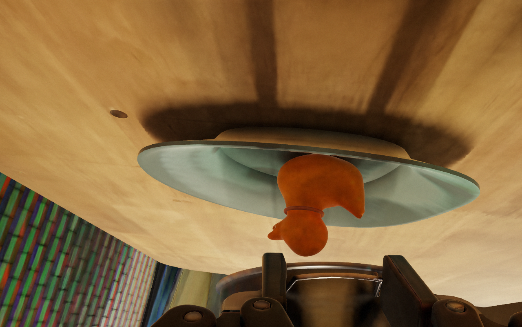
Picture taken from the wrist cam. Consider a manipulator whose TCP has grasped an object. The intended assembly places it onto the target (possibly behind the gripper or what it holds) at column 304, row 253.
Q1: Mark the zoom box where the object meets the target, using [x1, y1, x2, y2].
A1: [170, 7, 490, 327]
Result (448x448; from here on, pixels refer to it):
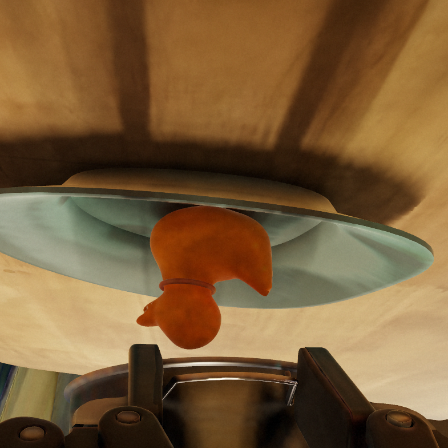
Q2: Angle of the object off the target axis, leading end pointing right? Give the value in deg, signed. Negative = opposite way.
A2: -8
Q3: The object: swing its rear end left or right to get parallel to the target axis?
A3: left
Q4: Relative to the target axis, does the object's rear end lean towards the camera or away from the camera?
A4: towards
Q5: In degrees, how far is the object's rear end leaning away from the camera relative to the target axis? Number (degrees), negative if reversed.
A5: -7
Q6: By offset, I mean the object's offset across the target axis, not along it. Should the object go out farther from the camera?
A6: Yes
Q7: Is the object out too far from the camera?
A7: No
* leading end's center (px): [202, 393]
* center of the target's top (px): [187, 345]
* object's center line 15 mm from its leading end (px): [204, 439]
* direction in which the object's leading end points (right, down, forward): [0.01, -0.88, 0.47]
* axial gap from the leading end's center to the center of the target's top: 17.6 mm
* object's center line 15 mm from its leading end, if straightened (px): [198, 439]
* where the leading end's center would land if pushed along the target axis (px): [206, 342]
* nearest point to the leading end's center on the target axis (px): [182, 394]
